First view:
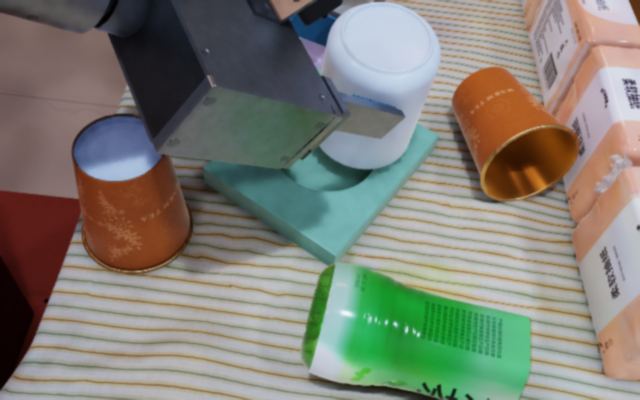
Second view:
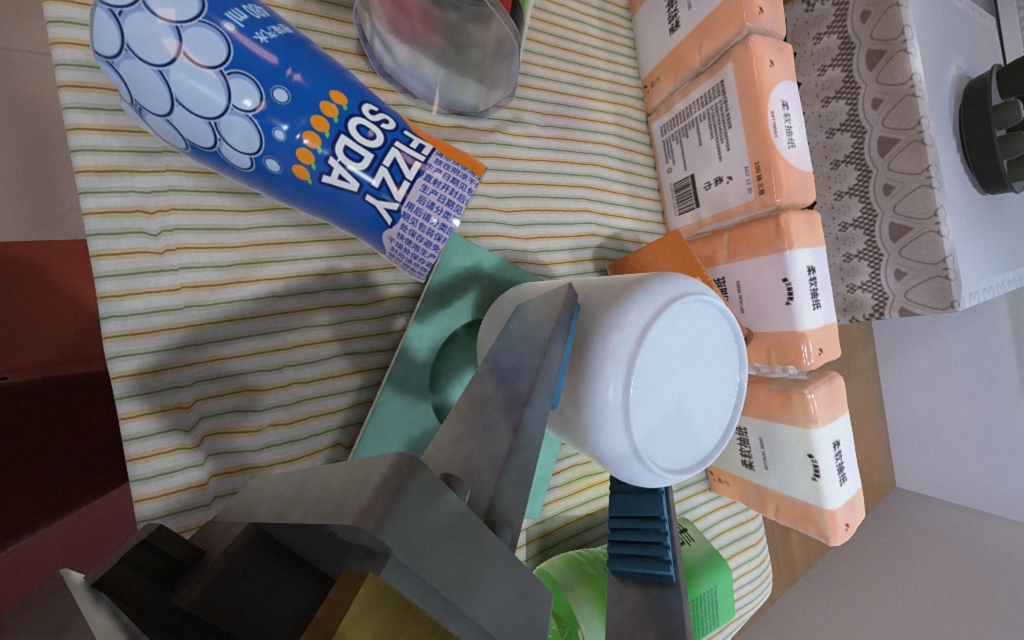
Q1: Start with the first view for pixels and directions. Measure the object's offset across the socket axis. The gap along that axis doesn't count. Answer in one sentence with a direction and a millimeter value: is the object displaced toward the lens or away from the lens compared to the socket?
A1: It is displaced 19.3 mm away from the lens.

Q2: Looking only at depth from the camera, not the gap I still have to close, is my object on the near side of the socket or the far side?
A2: It's on the far side.

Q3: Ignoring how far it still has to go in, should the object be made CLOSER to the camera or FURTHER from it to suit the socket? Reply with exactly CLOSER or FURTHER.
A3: CLOSER

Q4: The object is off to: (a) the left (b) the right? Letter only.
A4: b

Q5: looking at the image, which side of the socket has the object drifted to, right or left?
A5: right

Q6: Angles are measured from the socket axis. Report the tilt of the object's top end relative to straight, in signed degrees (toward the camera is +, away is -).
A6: +7°

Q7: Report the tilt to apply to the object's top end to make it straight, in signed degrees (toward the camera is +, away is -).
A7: -7°

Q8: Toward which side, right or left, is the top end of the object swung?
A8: right
